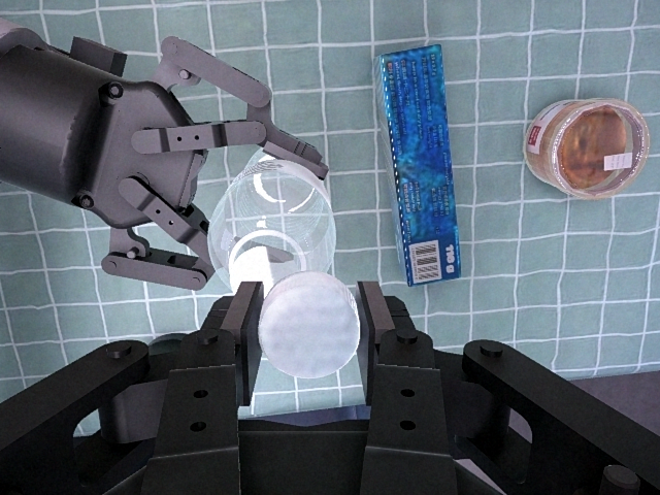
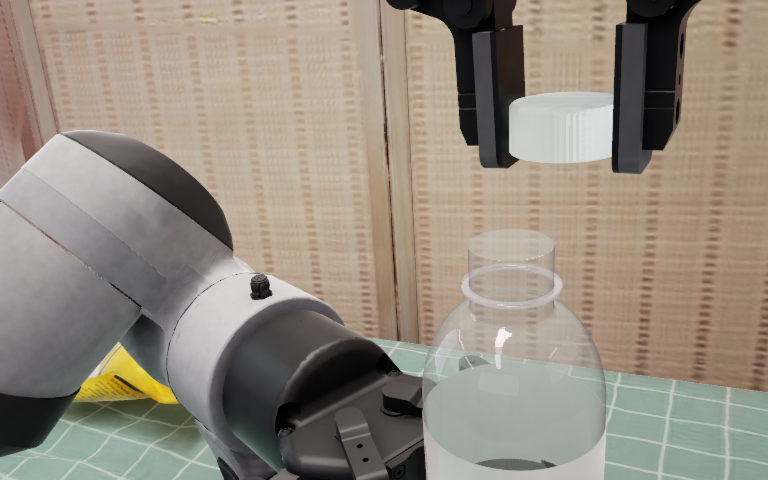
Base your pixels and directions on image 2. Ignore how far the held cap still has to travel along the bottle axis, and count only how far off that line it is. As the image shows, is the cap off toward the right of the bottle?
Yes

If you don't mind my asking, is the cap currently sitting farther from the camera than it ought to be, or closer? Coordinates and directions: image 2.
closer

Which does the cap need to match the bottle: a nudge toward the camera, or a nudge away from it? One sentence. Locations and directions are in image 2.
It needs a nudge away from the camera.

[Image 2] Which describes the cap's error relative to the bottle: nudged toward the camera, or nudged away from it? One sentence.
It's nudged toward the camera.
